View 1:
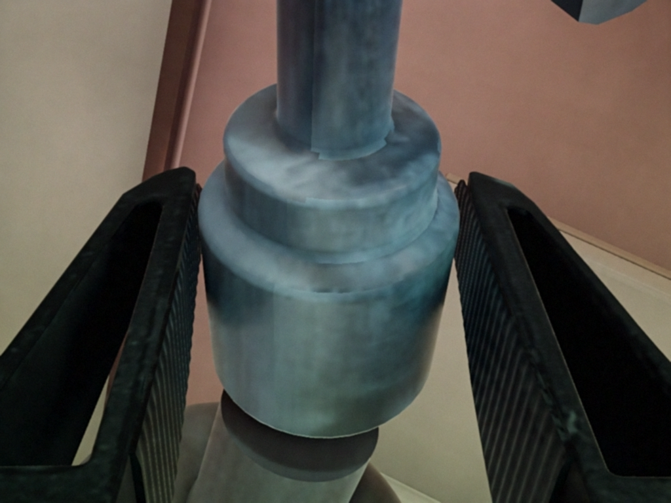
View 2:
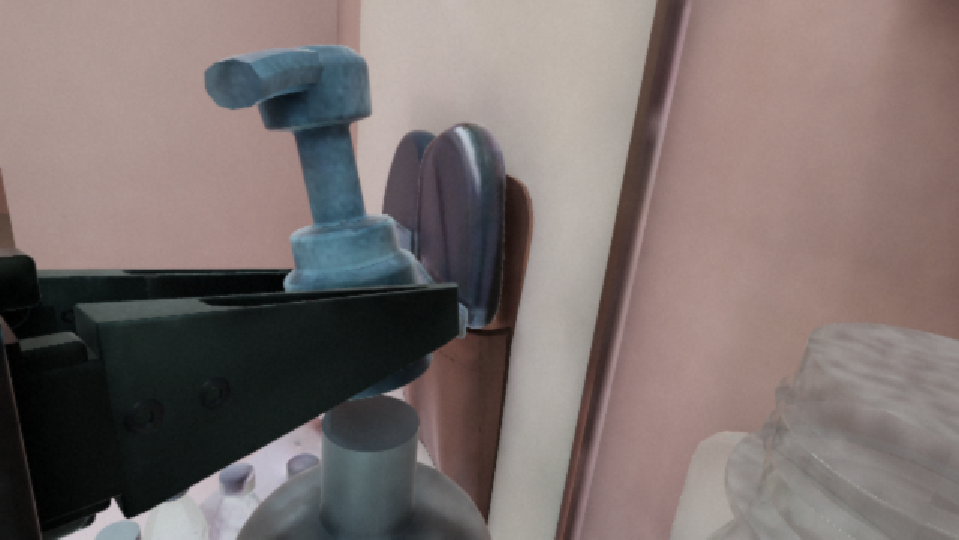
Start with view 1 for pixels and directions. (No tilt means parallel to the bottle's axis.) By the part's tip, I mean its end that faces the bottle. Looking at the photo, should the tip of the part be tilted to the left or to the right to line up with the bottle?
To the left.
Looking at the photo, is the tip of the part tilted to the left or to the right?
To the right.
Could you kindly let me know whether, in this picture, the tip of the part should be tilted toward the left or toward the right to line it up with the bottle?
The tip should be tilted toward the left.
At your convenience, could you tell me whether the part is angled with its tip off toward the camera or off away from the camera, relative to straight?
Away
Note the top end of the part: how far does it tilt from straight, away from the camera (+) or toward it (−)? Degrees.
-9.6°
